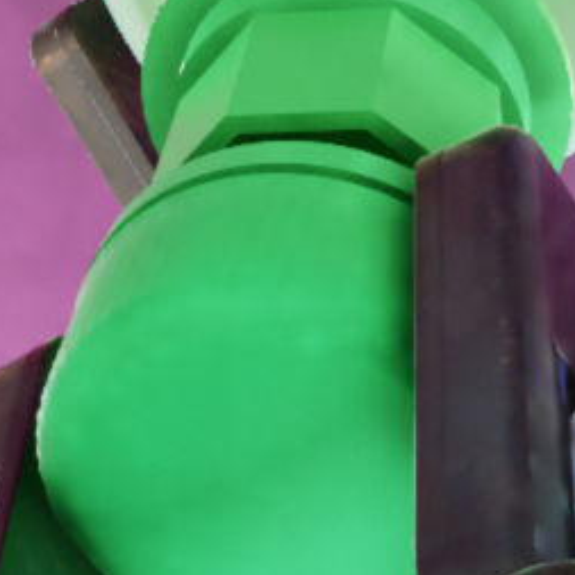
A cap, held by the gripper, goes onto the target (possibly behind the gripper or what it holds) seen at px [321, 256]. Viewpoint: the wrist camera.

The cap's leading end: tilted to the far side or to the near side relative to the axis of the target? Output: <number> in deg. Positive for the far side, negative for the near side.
+5.1
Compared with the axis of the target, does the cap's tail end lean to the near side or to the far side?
near side
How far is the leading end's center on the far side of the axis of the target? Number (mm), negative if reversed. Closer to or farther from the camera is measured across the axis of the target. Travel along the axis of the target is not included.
+2.6
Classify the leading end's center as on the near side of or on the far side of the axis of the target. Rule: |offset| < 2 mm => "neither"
far side
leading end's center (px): (306, 336)
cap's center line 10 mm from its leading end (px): (284, 430)
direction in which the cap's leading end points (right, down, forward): [0.15, -0.61, 0.78]
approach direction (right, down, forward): [0.15, -0.68, 0.72]
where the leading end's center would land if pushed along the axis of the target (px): (317, 286)
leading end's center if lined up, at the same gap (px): (310, 306)
